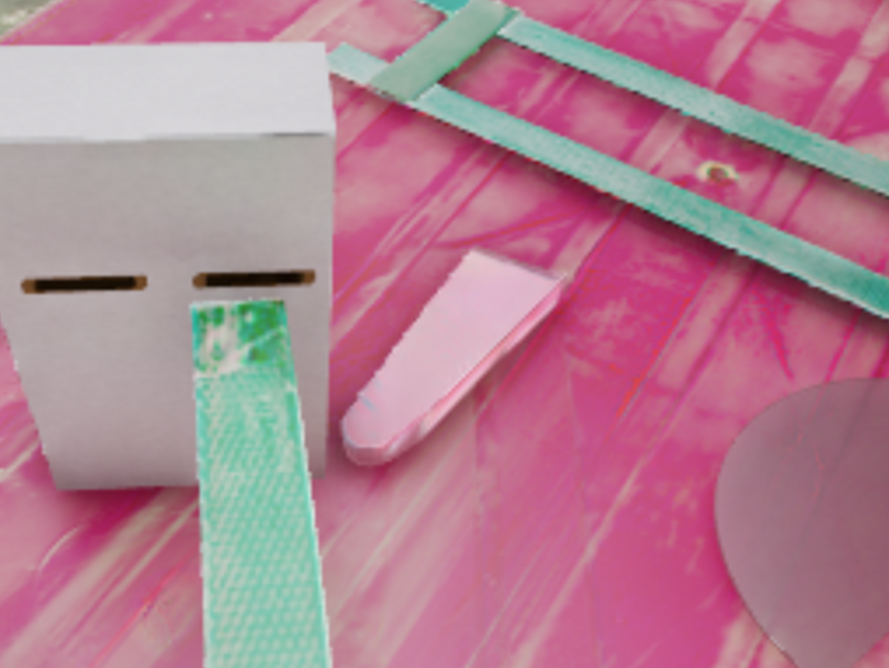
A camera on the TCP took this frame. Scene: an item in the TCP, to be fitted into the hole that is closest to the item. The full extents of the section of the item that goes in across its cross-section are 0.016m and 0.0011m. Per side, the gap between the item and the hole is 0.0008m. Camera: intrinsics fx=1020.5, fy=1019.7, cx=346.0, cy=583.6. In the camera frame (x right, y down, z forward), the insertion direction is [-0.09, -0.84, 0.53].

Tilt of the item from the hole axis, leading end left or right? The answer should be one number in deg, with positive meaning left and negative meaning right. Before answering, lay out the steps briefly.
Leading end at [237, 303]
50 mm back along its center line: [249, 539]
If it were straight, that would be at [248, 554]
The difference has a component of 2.6 px right
At about 7.33 px/mm, that's 2.6 / 7.33 = 0.4 mm
Its tail end leans asin(0.4 / 50) = 0° that way
So: 0
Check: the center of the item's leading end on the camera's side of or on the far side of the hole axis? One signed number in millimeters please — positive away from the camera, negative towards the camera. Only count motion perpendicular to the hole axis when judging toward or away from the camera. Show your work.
Leading end at [237, 303], hole at [254, 279]
Gap along the axis ≈ 12.5 mm
Pushed straight in, it lands at [235, 252]
Its miss has a component of 27.4 px towards the camera
Scale that way ≈ 4.61 px/mm
Offset = 27.4 / 4.61 = 5.9 mm
So: -5.9
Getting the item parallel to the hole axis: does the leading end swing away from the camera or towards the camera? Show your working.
If it were straight, the item would be seen about 42° from end-on
It's seen about 38° from end-on
Its tail end leans 42 - 38 = 4° towards the camera, so its leading end points away from the camera
So: towards
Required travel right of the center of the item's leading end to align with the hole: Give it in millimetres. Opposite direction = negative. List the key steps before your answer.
Leading end at [237, 303], hole at [254, 279]
Gap along the axis ≈ 12.5 mm
Pushed straight in, it lands at [235, 252]
Its miss has a component of 17.3 px left
Scale that way ≈ 5.79 px/mm
Offset = 17.3 / 5.79 = 3.0 mm
So: 3.0
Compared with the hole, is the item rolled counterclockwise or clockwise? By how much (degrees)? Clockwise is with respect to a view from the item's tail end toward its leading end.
2° counterclockwise
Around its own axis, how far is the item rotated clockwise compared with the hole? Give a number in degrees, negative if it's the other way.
-2
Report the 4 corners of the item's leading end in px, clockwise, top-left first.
[192, 303], [283, 298], [283, 302], [192, 307]
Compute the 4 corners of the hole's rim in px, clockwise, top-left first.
[203, 274], [304, 271], [304, 284], [204, 287]
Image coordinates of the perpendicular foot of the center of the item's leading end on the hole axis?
[257, 329]
